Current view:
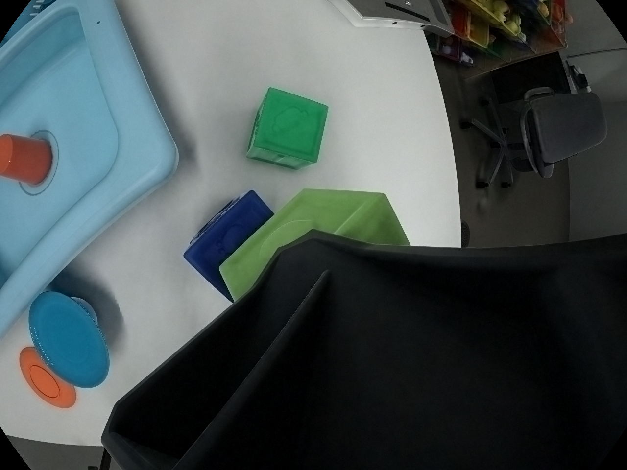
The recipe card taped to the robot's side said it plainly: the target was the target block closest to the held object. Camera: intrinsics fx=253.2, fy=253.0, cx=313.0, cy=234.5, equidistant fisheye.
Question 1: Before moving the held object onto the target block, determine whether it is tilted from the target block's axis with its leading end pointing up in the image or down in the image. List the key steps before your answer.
Leading end at (296, 264)
10 mm back along its center line: (305, 271)
If it were straight, that would be at (302, 269)
The difference has a component of 1.6 px down in the image
At about 2.12 px/mm, that's 1.6 / 2.12 = 0.8 mm
Its rear end leans asin(0.8 / 10) = 5° that way, so its leading end points up in the image
So: Up
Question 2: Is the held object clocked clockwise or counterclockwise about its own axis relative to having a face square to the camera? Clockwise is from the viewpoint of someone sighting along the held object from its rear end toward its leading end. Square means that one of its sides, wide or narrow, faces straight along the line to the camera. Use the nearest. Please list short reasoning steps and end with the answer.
Across its leading end, its midline runs from (256, 304) to (333, 227)
Square to the camera, that would run from (265, 310) to (326, 219)
So it's rolled about 13° clockwise
So: Clockwise
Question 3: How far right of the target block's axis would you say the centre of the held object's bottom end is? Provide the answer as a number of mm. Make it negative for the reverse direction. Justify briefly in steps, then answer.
Leading end at (296, 264), target block at (249, 256)
Gap along the axis ≈ 24.1 mm
Pushed straight on, it lands at (283, 255)
Its miss has a component of 33.9 px right
Scale that way ≈ 1.72 px/mm
Offset = 33.9 / 1.72 = 19.7 mm
So: +19.7
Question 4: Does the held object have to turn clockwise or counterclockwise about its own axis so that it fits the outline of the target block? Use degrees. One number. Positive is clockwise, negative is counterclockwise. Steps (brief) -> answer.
Across its leading end, its midline runs from (256, 304) to (333, 227)
Matched to the target block, that would run from (256, 304) to (333, 226)
So it's rolled about 1° clockwise
So: -1
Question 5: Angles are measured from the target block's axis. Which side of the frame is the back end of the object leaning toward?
Right
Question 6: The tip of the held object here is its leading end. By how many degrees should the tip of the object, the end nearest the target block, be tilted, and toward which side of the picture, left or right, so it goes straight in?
7° to the right
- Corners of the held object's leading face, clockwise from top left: (216, 267), (304, 185), (357, 261), (289, 332)
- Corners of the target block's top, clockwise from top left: (181, 256), (252, 187), (312, 255), (248, 318)
